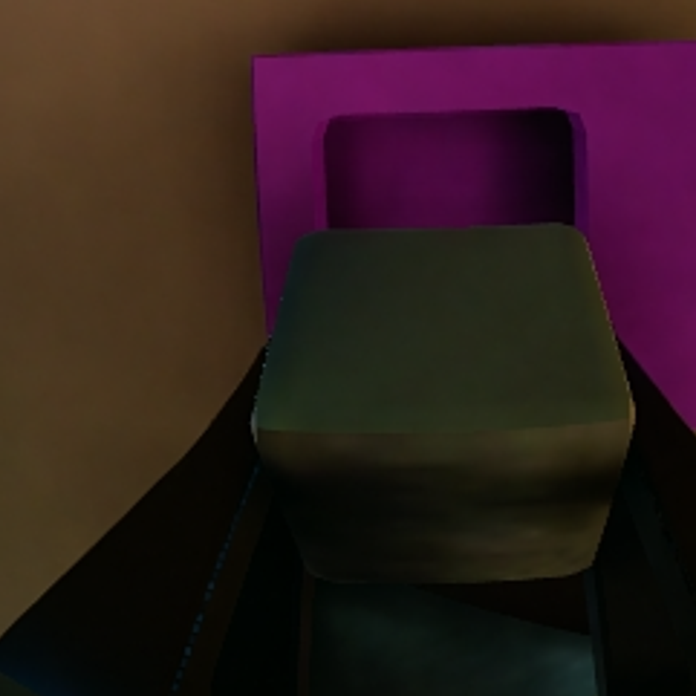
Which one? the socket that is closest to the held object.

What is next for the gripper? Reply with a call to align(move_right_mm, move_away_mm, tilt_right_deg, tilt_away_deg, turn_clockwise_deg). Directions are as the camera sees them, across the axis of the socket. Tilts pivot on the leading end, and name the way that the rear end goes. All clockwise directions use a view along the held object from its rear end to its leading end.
align(2.1, -9.0, 0, -26, 0)

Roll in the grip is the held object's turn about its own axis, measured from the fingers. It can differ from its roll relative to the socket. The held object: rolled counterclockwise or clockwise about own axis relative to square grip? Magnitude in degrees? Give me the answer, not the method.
Counterclockwise, 1 deg
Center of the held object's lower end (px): (442, 322)
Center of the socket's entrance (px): (453, 248)
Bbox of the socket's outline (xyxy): [309, 105, 587, 375]
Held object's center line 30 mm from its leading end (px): (446, 492)

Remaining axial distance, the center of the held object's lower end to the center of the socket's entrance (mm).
Unclear when looking along the axis: about 8 to 20 mm. A look from the side would settle it.
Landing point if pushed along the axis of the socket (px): (442, 301)
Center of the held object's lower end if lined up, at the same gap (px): (454, 264)
